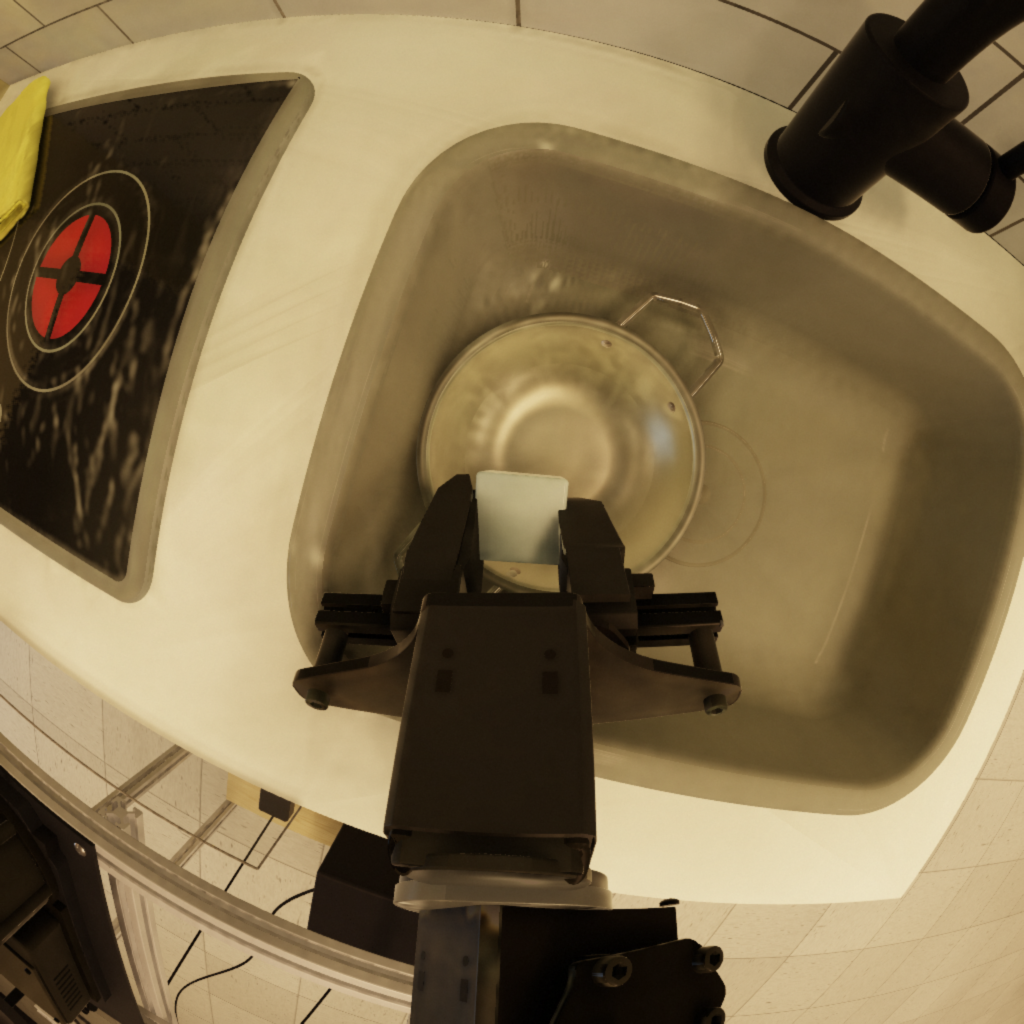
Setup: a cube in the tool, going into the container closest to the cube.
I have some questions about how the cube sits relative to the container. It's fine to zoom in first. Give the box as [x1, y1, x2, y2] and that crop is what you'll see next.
[240, 300, 790, 850]
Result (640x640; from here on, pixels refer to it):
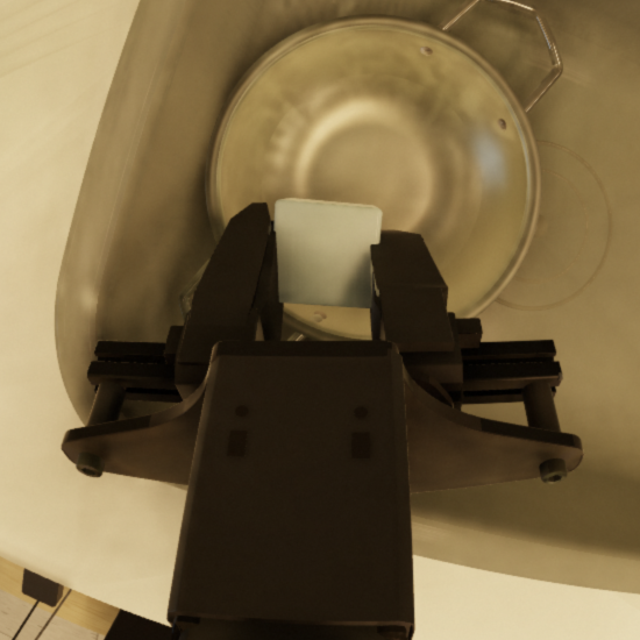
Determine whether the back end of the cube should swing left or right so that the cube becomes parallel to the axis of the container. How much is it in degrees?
Right, 2°
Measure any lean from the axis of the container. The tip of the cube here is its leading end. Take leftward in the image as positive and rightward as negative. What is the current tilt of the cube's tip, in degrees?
-2°
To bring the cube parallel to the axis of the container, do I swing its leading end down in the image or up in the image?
Down
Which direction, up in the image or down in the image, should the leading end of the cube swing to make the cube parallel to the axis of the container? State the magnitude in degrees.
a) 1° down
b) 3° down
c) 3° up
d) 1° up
b
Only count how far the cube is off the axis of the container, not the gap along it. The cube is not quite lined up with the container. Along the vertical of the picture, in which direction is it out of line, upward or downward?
Downward
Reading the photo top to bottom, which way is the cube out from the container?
Toward the bottom
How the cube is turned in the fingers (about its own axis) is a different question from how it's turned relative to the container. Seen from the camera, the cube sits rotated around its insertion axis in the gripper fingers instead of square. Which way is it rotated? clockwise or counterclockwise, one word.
clockwise
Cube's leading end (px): (329, 243)
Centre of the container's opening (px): (375, 180)
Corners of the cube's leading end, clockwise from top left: (286, 197), (377, 203), (371, 289), (282, 283)
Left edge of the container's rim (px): (215, 180)
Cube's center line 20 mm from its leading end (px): (326, 253)
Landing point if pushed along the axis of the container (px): (329, 242)
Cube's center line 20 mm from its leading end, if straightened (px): (328, 248)
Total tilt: 3°
